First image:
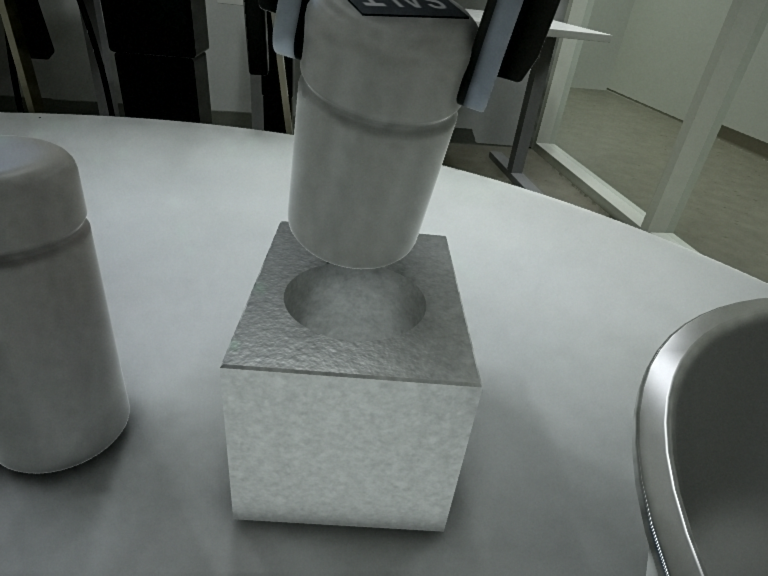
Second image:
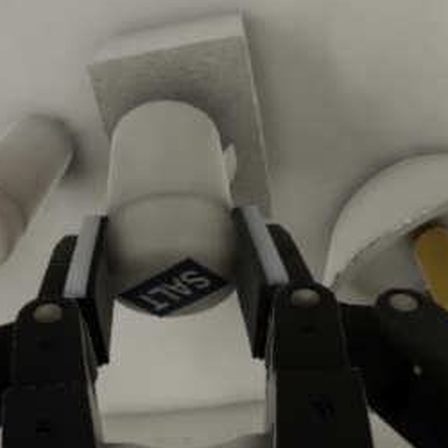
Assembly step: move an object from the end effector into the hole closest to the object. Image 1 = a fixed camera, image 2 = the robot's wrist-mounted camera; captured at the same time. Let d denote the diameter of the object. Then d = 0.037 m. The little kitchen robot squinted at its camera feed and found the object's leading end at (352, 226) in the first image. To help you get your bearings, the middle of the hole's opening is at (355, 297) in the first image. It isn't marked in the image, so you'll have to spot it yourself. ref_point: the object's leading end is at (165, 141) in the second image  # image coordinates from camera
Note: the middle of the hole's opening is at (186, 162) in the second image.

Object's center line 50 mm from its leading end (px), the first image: (388, 51)
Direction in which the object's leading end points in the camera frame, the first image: [-0.20, 0.67, 0.72]
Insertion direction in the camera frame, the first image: [-0.10, 0.85, 0.52]
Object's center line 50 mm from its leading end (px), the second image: (171, 258)
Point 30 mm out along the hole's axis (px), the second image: (177, 205)
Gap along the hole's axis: 13.3 mm
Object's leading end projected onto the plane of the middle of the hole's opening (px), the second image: (170, 125)
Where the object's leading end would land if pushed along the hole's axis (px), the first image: (349, 267)
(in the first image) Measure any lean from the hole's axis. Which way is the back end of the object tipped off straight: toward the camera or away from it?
The back end is tipped toward the camera.
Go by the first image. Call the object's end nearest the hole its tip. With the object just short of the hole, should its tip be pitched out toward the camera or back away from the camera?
Out toward the camera
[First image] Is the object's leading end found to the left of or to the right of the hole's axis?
Left
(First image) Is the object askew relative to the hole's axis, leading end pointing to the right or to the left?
Left
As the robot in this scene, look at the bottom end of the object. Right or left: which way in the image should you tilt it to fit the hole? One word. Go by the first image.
right
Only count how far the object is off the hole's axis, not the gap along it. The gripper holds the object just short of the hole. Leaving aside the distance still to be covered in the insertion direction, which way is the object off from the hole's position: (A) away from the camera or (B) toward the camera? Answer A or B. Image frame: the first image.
A
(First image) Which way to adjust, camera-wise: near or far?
Near.
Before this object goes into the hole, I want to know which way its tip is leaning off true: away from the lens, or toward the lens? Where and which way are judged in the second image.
Toward the lens
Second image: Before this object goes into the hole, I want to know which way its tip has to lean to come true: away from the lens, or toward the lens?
Away from the lens
